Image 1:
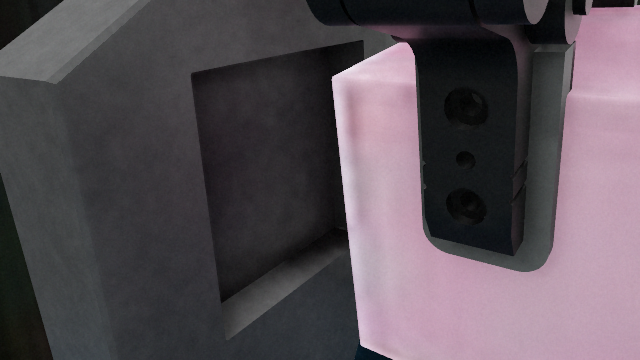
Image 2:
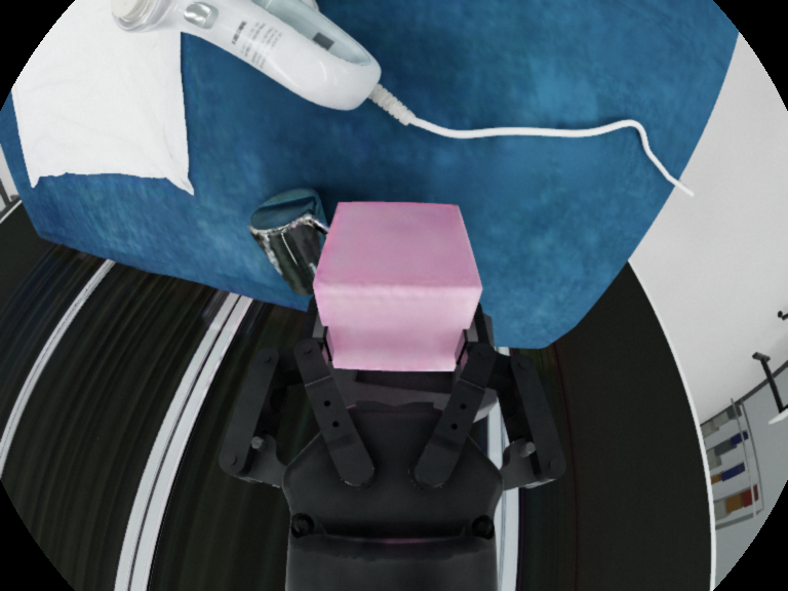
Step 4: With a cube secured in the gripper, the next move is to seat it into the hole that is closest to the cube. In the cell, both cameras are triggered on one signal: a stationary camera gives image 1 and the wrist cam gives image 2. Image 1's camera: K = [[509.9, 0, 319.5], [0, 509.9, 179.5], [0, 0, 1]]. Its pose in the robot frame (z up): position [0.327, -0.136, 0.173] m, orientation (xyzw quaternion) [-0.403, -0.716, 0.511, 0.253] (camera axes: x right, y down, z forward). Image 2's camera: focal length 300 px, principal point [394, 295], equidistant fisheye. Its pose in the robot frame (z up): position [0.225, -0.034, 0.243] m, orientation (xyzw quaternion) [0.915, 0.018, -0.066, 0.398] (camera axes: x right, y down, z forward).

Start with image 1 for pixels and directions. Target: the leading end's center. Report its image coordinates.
[416, 165]
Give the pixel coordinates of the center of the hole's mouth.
[301, 175]
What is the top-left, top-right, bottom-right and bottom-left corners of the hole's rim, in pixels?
[189, 72], [363, 38], [367, 235], [226, 341]
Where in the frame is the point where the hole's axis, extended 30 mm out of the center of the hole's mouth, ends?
[394, 194]
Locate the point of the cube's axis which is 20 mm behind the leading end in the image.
[491, 178]
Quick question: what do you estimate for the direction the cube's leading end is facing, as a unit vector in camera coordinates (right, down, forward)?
[-0.81, -0.18, 0.56]
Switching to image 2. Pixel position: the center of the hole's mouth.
[408, 346]
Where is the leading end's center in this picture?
[394, 324]
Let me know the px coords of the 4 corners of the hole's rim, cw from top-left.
[370, 305], [456, 315], [455, 394], [351, 381]
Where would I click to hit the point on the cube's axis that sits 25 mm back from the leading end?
[396, 298]
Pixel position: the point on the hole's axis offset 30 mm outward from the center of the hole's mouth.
[412, 321]
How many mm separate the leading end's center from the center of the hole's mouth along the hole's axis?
31 mm
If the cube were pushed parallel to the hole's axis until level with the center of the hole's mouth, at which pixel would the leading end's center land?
[393, 350]
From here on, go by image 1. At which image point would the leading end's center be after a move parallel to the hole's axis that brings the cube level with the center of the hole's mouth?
[322, 149]
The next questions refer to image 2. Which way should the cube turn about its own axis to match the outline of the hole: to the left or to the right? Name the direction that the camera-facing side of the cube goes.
Left
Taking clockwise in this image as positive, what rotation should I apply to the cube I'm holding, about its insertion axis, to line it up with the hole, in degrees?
+7°
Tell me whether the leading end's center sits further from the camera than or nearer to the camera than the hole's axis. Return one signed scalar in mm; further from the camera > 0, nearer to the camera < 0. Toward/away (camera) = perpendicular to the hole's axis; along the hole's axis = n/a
-4
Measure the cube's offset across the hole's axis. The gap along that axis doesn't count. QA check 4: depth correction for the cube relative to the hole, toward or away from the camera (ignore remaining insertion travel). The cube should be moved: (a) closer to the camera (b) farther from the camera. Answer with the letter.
b
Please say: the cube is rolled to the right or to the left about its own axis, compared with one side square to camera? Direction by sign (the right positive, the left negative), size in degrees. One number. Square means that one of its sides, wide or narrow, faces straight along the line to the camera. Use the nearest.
+2
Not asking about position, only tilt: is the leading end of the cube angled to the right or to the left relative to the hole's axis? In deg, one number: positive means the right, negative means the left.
0
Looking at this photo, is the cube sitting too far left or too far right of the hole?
It's sitting too far left.
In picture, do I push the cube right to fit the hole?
Yes
